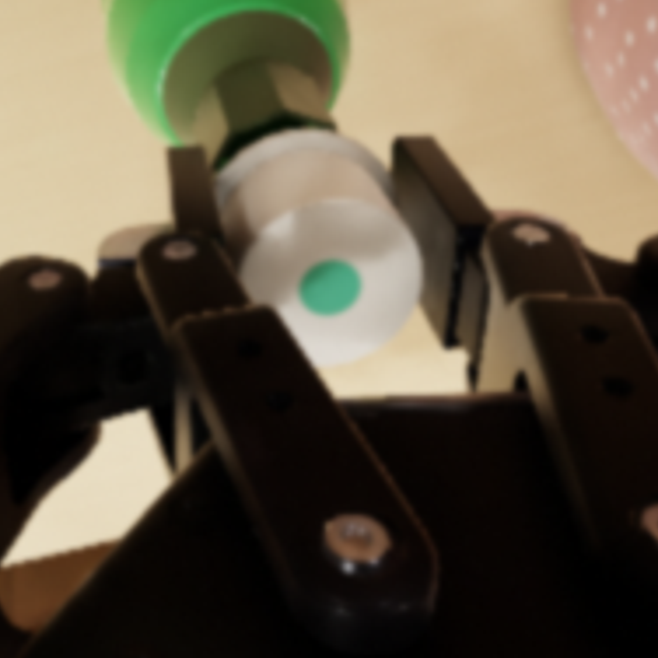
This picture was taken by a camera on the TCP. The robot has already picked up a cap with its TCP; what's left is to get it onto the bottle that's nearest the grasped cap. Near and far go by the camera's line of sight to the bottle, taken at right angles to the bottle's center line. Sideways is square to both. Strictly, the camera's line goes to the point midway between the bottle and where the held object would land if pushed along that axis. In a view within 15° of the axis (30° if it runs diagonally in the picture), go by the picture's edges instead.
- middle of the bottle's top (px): (278, 174)
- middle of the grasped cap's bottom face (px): (298, 222)
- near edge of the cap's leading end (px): (264, 135)
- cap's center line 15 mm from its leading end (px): (318, 262)
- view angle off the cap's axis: 29°
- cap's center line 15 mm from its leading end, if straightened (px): (319, 276)
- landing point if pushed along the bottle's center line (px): (276, 164)
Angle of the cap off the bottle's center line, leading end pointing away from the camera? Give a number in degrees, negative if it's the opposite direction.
+11
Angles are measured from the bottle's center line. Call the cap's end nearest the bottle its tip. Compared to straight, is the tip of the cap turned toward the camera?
No
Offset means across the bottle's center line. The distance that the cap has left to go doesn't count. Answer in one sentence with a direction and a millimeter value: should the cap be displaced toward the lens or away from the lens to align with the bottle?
It should be displaced 2.5 mm away from the lens.
